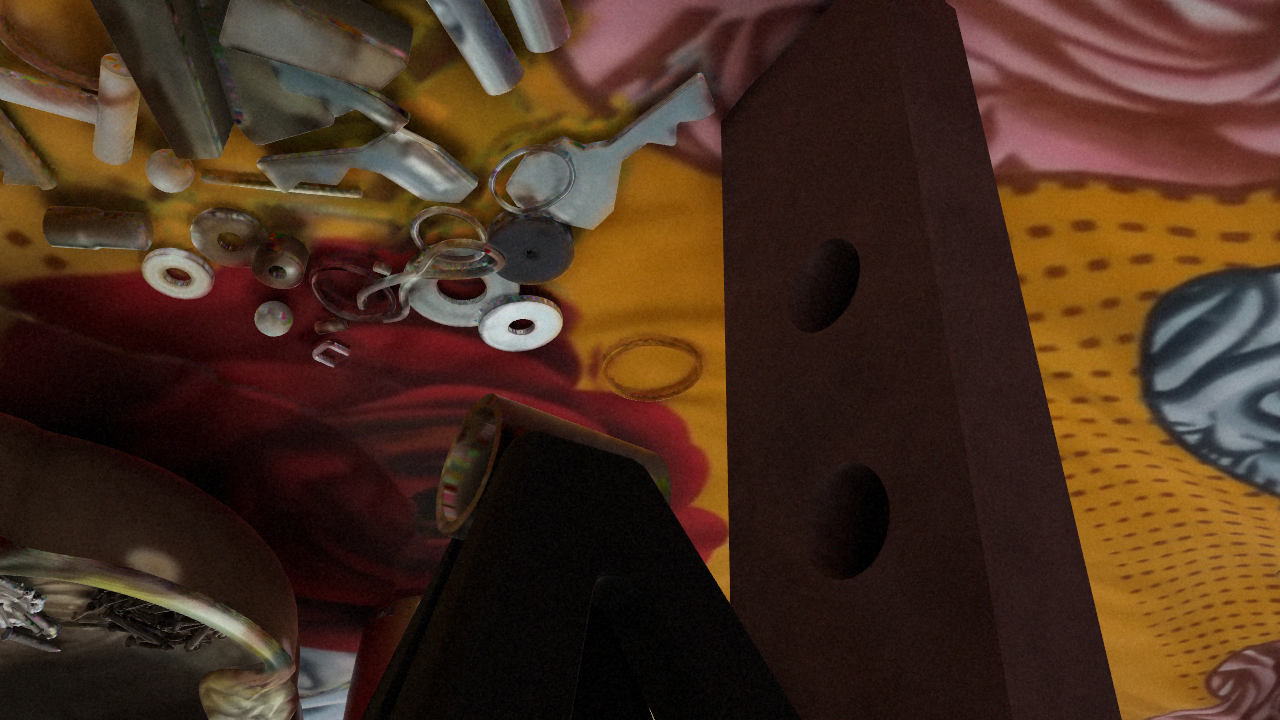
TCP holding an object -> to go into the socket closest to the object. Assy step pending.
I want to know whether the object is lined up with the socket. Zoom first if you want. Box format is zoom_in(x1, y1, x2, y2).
zoom_in(320, 20, 1020, 720)
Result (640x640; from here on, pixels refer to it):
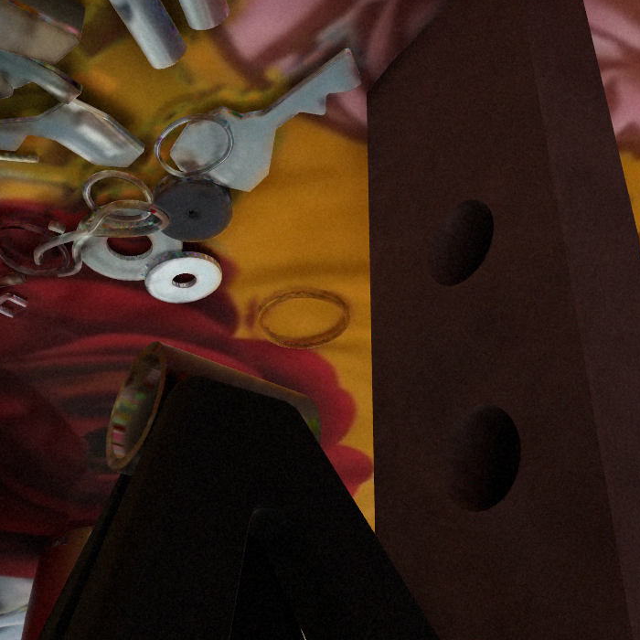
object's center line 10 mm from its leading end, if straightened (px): x=212, y=434
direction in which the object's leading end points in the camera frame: [0.82, 0.35, 0.45]
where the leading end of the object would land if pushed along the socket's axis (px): x=485, y=501
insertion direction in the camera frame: [0.84, 0.29, 0.46]
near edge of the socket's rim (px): x=519, y=466
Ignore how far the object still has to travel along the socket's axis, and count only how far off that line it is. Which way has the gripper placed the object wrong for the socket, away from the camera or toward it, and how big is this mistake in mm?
Toward the camera, 3.2 mm.
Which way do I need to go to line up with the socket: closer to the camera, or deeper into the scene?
Deeper into the scene.
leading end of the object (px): x=285, y=452
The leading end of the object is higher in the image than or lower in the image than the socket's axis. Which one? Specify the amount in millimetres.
lower, 5.9 mm
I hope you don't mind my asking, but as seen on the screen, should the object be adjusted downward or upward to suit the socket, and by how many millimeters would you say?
Upward, 5.9 mm
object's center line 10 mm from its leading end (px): x=213, y=429
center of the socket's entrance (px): x=478, y=456
